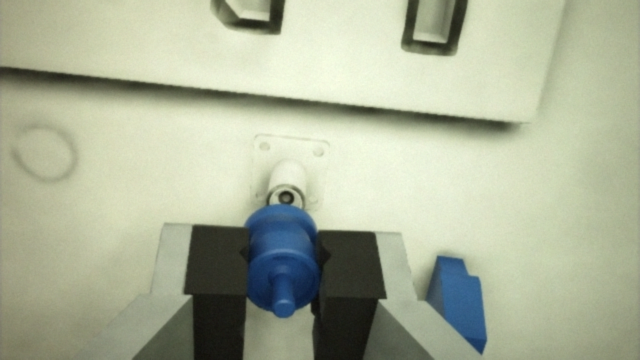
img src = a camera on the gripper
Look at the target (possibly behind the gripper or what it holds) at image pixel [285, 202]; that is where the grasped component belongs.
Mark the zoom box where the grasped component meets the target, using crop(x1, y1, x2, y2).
crop(190, 170, 380, 360)
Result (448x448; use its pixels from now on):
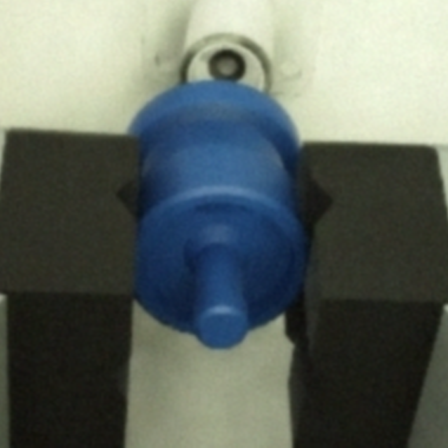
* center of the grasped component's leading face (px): (211, 154)
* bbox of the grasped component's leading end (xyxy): [120, 76, 301, 228]
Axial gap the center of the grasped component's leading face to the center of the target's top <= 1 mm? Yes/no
no
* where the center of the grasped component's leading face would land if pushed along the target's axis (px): (221, 77)
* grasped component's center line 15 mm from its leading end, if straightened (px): (199, 255)
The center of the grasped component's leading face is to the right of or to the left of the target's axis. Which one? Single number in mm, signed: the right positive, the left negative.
-0.4
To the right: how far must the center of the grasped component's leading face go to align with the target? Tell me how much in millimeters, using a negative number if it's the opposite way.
0.4
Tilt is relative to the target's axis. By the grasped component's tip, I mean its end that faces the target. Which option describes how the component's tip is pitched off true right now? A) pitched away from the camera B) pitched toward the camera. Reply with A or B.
B
